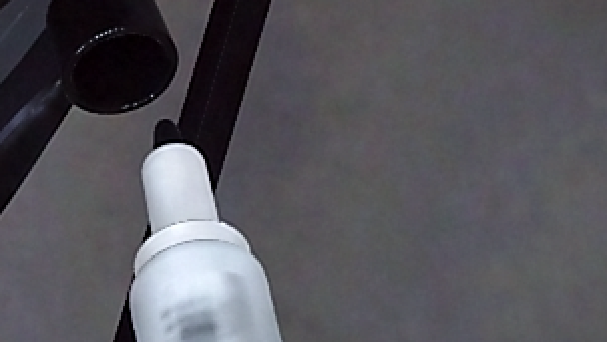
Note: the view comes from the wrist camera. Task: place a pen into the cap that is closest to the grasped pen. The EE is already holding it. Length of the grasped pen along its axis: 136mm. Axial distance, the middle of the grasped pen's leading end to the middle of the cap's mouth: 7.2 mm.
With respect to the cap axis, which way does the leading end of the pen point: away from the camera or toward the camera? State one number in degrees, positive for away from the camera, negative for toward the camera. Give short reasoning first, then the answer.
If it were straight, the pen would be seen about 48° from end-on
It's seen about 43° from end-on
Its back end leans 48 - 43 = 5° toward the camera, so its leading end points away from the camera
Answer: 5
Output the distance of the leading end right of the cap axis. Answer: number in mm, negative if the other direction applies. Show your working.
Leading end at [163, 121], cap at [121, 72]
Gap along the axis ≈ 7.2 mm
Pushed straight in, it lands at [148, 80]
Its miss has a component of 22.5 px right
Scale that way ≈ 8.37 px/mm
Offset = 22.5 / 8.37 = 2.7 mm
Answer: 2.7
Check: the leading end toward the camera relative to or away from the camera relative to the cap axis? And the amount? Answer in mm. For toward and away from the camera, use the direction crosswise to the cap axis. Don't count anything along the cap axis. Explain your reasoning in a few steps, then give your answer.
Leading end at [163, 121], cap at [121, 72]
Gap along the axis ≈ 7.2 mm
Pushed straight in, it lands at [148, 80]
Its miss has a component of 16.2 px away from the camera
Scale that way ≈ 5.76 px/mm
Offset = 16.2 / 5.76 = 2.8 mm
Answer: Away, 2.8 mm
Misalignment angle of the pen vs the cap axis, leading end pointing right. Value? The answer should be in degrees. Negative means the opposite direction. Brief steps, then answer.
Leading end at [163, 121]
30 mm back along its center line: [201, 310]
If it were straight, that would be at [238, 318]
The difference has a component of 31.7 px left
At about 9.46 px/mm, that's 31.7 / 9.46 = 3.4 mm
Its back end leans asin(3.4 / 30) = 7° that way, so its leading end points right
Answer: 7
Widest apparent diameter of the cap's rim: 99 px
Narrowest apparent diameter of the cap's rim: 68 px
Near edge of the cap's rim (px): [108, 40]
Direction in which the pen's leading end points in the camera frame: [-0.12, -0.68, 0.73]
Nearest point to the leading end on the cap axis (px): [136, 114]
